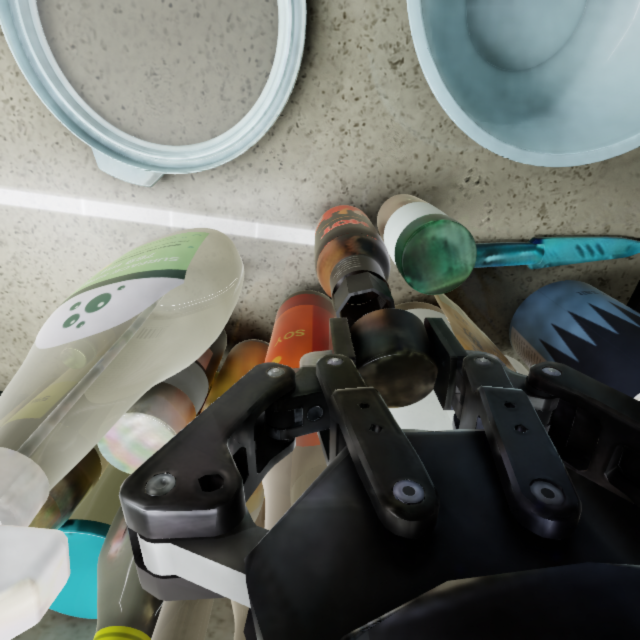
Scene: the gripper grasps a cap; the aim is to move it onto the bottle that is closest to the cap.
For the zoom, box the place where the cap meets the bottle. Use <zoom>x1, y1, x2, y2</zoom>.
<zoom>290, 220, 470, 400</zoom>
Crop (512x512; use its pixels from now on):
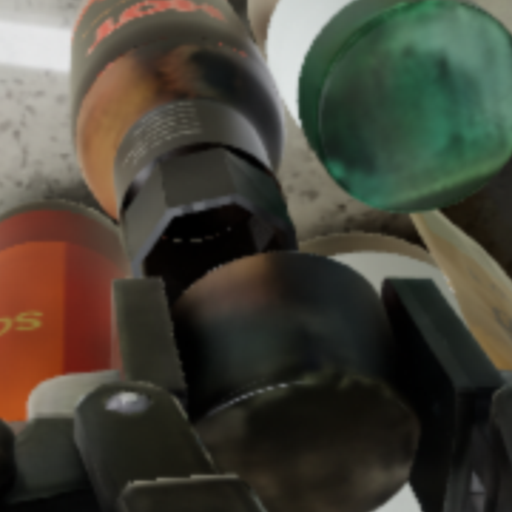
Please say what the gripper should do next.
Swing the cap's tail end 4° right and 15° to the near side, pivoting on its leading end. Move the cap 0.53 cm left and 0.58 cm to the near side. Then push it straight on.
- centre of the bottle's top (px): (218, 274)
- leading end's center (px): (272, 336)
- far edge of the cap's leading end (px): (295, 408)
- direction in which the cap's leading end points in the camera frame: [-0.01, -0.66, 0.75]
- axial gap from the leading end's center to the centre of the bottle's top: 1.35 cm
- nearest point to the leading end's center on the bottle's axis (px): (228, 313)
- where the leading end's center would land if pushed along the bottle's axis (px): (259, 296)
